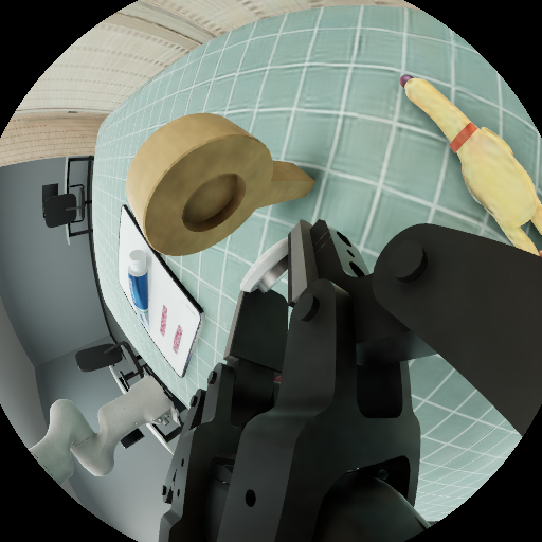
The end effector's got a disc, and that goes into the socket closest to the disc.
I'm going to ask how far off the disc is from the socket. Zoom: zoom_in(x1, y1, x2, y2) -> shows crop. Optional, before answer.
zoom_in(150, 150, 310, 310)
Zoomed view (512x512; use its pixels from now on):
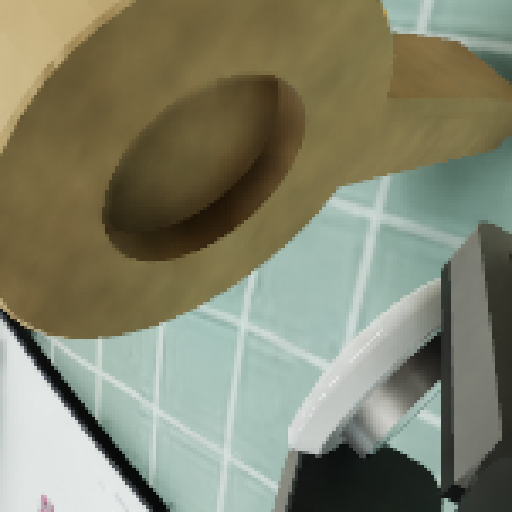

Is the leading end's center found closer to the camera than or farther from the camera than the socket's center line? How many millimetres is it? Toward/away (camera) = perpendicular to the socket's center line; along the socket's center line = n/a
Farther, 3.9 mm

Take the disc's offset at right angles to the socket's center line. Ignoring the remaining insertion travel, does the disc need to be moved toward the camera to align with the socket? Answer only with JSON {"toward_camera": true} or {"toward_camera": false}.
{"toward_camera": true}

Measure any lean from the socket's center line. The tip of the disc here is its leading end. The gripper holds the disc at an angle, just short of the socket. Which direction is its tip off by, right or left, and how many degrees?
Left, 3 degrees

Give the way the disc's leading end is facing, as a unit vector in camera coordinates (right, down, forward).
[-0.69, -0.71, 0.11]

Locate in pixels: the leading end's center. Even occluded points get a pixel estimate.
(360, 341)

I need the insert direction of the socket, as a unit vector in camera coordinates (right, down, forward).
[-0.64, -0.74, 0.20]

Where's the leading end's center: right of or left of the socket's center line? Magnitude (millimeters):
Right, 0.6 mm

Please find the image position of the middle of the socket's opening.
(209, 173)

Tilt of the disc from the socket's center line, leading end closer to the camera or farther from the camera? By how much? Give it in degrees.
Closer, 5°

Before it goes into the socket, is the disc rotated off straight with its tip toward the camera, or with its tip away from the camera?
It's rotated with its tip toward the camera.

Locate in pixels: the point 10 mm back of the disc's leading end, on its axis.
(417, 400)

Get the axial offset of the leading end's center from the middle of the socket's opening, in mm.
30.1 mm

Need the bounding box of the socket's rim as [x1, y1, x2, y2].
[103, 73, 305, 261]

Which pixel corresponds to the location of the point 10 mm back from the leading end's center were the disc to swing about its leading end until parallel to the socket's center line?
(413, 402)

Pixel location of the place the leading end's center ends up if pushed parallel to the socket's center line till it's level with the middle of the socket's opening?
(223, 183)
